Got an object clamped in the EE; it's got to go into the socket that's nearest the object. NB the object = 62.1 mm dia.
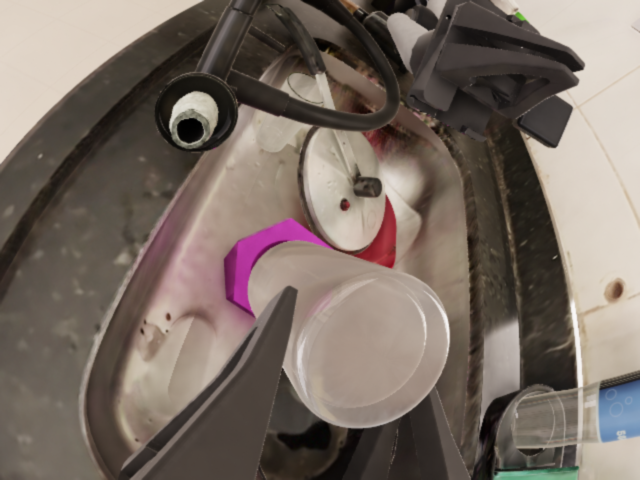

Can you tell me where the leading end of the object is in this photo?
(297, 289)

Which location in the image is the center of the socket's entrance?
(285, 275)

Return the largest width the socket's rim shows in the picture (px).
71

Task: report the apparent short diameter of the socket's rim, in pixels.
69

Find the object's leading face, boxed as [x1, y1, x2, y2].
[247, 240, 343, 335]

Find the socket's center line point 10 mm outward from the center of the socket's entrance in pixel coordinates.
(287, 277)

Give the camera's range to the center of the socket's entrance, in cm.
30.1 cm

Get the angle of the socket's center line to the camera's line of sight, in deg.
13

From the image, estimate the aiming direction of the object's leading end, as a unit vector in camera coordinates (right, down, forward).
[-0.25, -0.05, 0.97]

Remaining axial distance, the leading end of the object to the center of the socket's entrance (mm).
Unclear when looking along the axis: roughly 92 to 123 mm. A look from the side would help.

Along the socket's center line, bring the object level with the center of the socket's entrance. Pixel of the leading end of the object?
(278, 267)

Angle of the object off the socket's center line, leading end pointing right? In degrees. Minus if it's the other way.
0

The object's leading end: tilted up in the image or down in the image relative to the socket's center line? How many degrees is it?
0 deg

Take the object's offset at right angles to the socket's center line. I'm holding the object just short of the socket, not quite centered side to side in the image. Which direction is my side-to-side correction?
Rightward.

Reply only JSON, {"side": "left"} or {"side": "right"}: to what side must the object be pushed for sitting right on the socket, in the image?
{"side": "right"}

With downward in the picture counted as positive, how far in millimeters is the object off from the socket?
-8.5 mm

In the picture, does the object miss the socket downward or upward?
It misses upward in the picture.

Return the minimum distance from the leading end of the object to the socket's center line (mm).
11.1
